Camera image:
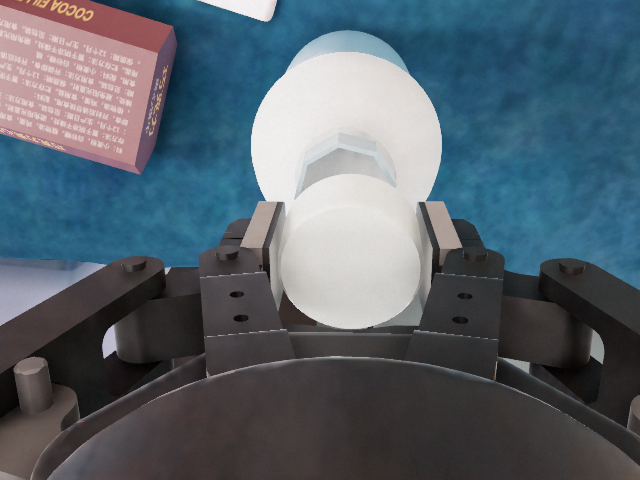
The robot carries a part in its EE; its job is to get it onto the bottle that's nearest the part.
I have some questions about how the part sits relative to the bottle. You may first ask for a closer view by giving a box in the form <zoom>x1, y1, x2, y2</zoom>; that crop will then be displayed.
<zoom>190, 30, 490, 330</zoom>
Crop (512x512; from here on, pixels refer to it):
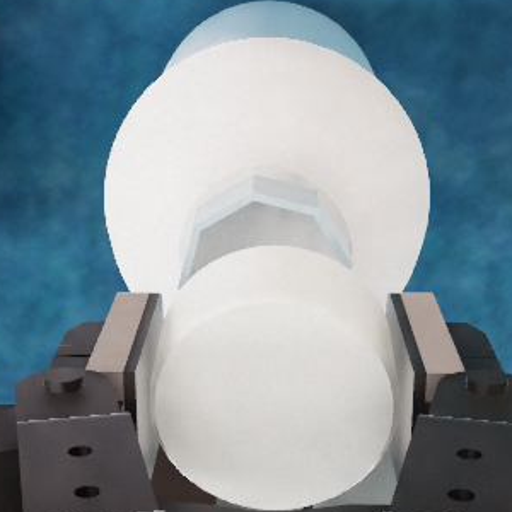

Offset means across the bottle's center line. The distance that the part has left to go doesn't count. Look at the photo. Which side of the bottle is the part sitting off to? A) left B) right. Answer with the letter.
B

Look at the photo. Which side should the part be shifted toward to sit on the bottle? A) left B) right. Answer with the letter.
A

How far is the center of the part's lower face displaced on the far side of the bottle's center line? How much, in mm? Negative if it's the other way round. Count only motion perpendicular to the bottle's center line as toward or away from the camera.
4

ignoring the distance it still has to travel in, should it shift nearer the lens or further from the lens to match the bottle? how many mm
nearer the lens, 4 mm

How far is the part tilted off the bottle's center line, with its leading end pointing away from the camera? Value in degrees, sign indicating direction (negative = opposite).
-6

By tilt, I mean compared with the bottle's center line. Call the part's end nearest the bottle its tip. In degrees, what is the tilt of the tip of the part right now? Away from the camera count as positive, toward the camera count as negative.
-6°
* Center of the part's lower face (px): [275, 353]
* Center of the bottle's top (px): [265, 277]
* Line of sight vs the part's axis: 27°
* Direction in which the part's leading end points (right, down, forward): [0.06, -0.46, 0.89]
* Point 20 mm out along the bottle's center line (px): [264, 314]
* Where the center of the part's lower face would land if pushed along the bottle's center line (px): [274, 299]
